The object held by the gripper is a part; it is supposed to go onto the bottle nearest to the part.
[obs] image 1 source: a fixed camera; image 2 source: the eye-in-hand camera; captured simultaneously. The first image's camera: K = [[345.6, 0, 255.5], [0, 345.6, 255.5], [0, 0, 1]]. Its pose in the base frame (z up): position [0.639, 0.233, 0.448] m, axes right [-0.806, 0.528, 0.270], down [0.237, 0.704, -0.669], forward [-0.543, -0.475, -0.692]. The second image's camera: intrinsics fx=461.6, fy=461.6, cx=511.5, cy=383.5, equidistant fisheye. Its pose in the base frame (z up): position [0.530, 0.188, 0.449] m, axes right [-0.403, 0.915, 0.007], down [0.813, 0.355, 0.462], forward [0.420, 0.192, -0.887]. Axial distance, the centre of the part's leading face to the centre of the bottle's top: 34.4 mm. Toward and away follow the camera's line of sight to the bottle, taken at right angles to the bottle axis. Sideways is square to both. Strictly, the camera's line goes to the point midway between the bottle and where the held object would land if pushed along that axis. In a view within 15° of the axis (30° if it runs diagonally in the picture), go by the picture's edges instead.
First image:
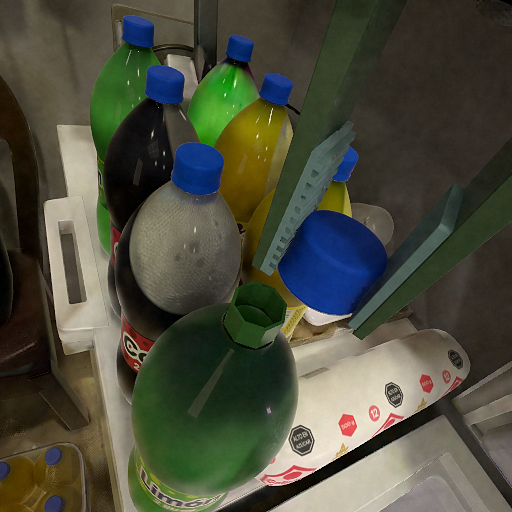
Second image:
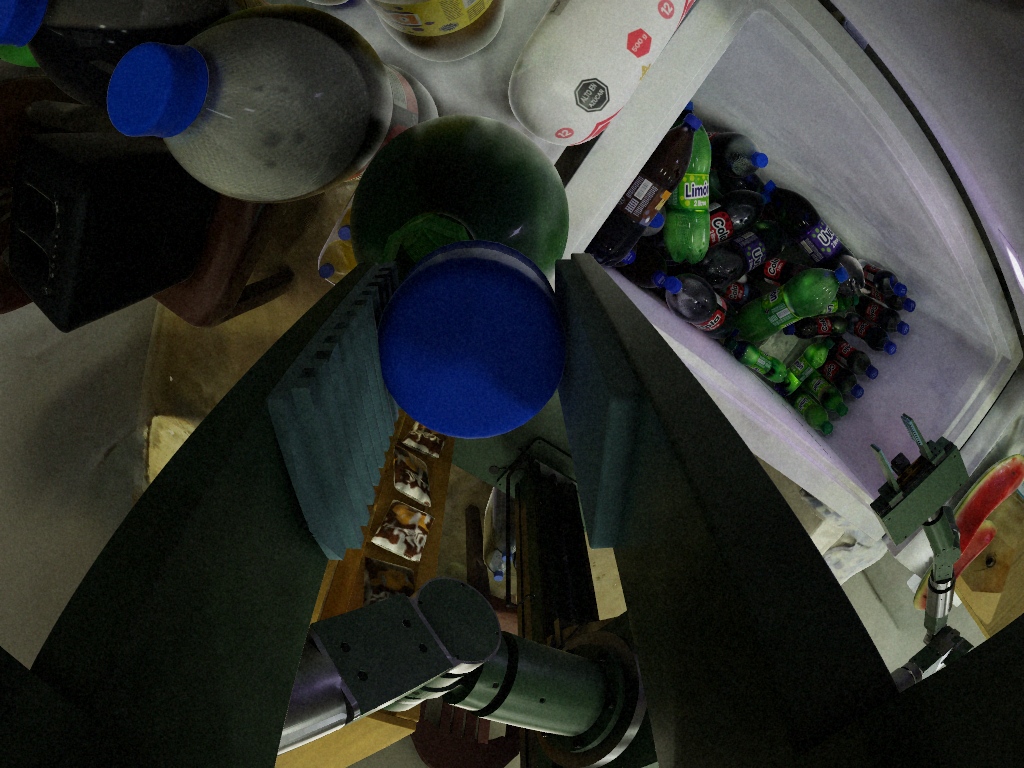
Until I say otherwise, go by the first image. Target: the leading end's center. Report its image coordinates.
(320, 277)

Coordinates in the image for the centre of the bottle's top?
(259, 304)

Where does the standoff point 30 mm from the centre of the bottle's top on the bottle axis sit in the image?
(282, 257)

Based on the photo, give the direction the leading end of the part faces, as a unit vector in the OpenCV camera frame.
[-0.33, 0.69, 0.64]

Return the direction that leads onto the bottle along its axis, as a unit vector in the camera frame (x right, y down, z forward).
[-0.27, 0.67, 0.69]

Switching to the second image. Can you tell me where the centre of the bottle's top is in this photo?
(424, 269)

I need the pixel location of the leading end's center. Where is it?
(475, 324)

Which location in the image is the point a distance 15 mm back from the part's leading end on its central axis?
(470, 350)

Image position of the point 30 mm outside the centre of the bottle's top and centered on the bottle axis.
(398, 305)

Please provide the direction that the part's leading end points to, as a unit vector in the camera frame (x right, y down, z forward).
[-0.03, -0.39, 0.92]

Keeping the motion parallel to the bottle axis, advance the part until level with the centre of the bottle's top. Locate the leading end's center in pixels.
(484, 278)

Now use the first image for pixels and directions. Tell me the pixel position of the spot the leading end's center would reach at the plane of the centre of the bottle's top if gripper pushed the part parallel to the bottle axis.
(286, 330)

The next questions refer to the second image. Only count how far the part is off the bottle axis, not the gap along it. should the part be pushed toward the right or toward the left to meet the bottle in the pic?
toward the left

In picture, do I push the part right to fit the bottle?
No

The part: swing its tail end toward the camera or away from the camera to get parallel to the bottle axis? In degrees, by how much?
away, 4.6°

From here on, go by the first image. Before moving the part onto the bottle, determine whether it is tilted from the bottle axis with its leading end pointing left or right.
left

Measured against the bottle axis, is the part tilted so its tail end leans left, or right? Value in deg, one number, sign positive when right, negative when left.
1.7
